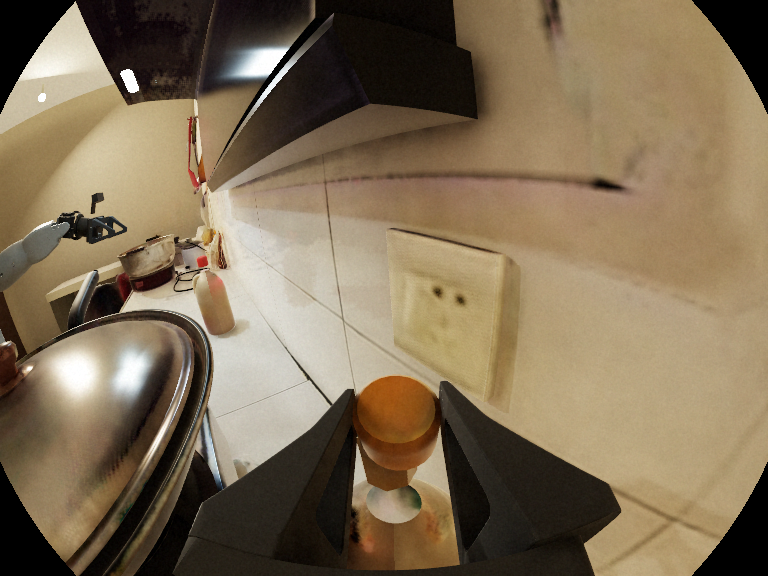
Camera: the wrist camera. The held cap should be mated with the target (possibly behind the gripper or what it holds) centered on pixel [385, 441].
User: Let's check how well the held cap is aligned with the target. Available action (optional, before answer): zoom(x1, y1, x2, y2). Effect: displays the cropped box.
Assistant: zoom(340, 350, 480, 490)
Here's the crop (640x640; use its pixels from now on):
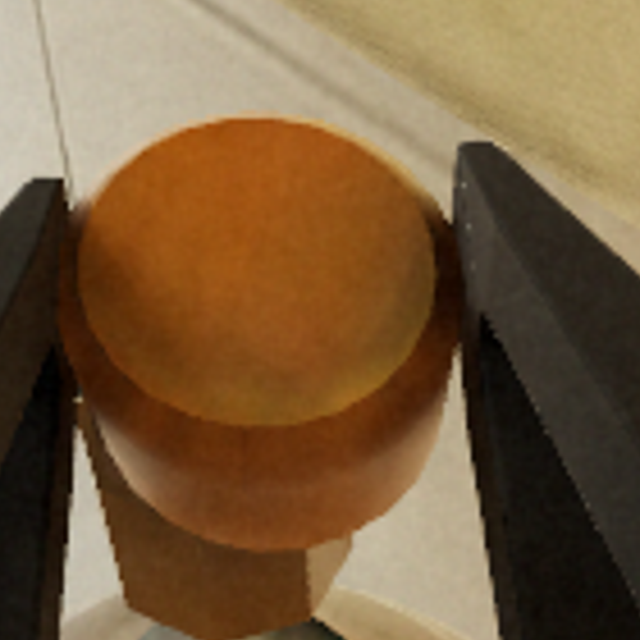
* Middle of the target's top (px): (209, 416)
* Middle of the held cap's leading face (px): (270, 391)
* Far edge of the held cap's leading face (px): (254, 243)
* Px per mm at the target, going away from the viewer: 7.4
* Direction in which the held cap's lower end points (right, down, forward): [0.02, 0.77, 0.64]
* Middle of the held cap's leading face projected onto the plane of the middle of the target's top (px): (273, 432)
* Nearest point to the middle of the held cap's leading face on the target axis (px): (204, 374)
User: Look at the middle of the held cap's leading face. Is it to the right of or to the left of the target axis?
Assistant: Right
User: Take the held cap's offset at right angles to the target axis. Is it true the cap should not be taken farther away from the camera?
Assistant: No
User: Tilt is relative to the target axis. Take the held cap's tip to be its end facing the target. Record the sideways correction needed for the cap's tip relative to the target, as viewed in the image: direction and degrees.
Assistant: Right, 2°
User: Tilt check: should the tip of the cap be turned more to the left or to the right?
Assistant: right
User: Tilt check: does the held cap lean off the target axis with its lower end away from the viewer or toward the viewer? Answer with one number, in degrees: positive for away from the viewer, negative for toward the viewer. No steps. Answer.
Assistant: 18
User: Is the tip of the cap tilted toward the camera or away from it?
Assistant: away
